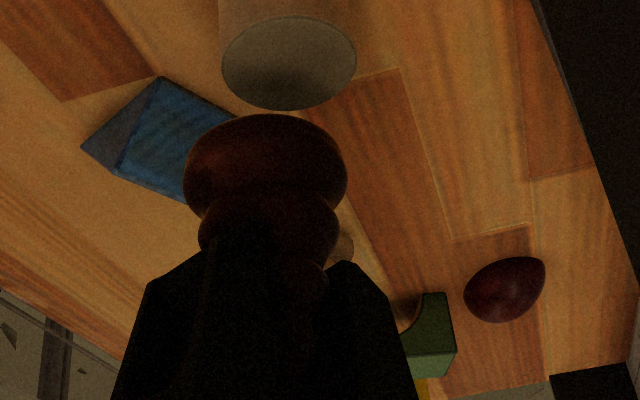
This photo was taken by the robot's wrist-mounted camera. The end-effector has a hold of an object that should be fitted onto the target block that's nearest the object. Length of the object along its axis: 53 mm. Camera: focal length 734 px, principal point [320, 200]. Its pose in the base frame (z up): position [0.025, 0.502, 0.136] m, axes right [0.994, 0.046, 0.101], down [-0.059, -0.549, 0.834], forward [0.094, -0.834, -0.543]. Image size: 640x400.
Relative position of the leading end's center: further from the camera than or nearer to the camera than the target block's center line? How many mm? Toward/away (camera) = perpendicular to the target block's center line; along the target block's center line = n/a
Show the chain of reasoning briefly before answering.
Leading end at [263, 154], target block at [289, 68]
Gap along the axis ≈ 13.7 mm
Pushed straight on, it lands at [260, 104]
Its miss has a component of 33.0 px further from the camera
Scale that way ≈ 3.17 px/mm
Offset = 33.0 / 3.17 = 10.4 mm
=> further, 10.4 mm

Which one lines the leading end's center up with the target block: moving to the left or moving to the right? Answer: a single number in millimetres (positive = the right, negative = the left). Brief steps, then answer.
Leading end at [263, 154], target block at [289, 68]
Gap along the axis ≈ 13.7 mm
Pushed straight on, it lands at [260, 104]
Its miss has a component of 32.9 px to the left
Scale that way ≈ 4.69 px/mm
Offset = 32.9 / 4.69 = 7.0 mm
=> +7.0

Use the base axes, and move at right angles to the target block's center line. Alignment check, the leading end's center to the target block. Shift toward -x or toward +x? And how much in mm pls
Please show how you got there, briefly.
Move to the right ≈ 7.0 mm, along [1.00, 0.06, 0.00]
Move further from the camera ≈ -10.4 mm, along [0.06, -1.00, 0.00]
x: 7.0 × 1.0 + -10.4 × 0.06 = 6.4 mm
=> +x, 6.4 mm

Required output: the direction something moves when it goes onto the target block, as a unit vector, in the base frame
[0.00, 0.00, -1.00]

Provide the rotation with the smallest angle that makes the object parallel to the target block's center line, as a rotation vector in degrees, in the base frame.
[0, 0, 0]

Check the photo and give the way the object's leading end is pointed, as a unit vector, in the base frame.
[0.00, 0.00, -1.00]

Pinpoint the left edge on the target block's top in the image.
[220, 74]

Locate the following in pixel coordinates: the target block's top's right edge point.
[358, 63]

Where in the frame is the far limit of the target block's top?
[292, 113]

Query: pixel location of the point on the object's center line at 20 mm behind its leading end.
[269, 236]

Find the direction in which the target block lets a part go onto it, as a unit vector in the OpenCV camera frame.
[-0.10, -0.83, 0.54]

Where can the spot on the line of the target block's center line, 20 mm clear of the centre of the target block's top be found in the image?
[298, 145]

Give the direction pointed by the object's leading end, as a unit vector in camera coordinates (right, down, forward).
[-0.10, -0.83, 0.54]

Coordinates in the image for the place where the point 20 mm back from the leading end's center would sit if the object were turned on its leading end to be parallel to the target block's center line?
[269, 236]

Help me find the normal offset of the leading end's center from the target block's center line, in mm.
12.5 mm
